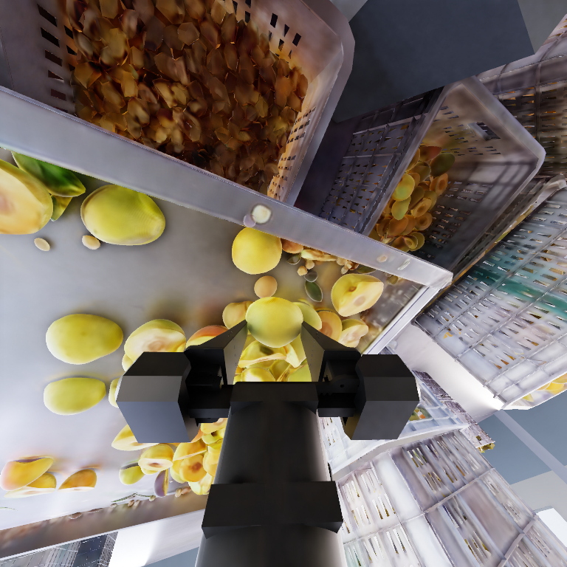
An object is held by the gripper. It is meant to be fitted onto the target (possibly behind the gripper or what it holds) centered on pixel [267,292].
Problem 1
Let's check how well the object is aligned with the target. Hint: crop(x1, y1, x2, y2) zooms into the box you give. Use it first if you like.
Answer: crop(220, 270, 320, 370)
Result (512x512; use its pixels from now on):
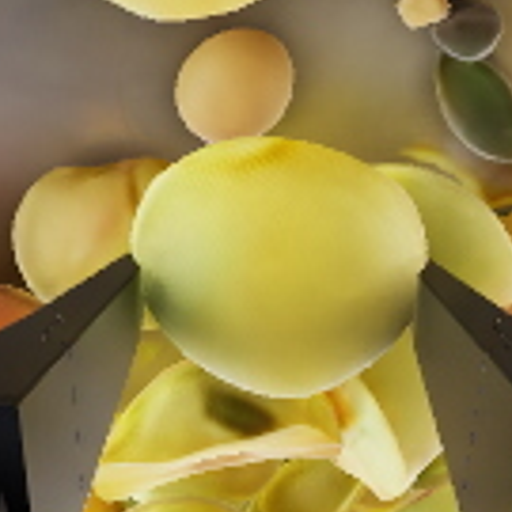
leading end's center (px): [278, 250]
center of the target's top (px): [243, 114]
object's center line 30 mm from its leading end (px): [277, 346]
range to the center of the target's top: 23.7 cm
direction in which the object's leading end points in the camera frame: [-0.04, -0.44, 0.90]
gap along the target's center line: 41.7 mm
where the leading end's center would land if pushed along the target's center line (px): [246, 135]

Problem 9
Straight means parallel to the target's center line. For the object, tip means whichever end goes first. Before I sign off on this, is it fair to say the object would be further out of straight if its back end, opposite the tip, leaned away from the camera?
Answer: No

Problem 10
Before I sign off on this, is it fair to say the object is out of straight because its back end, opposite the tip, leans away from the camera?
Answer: No

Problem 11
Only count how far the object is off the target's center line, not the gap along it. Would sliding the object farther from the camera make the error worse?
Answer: Yes

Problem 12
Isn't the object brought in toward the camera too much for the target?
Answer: No

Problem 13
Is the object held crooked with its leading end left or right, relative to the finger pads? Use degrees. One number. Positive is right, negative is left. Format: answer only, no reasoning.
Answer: 0
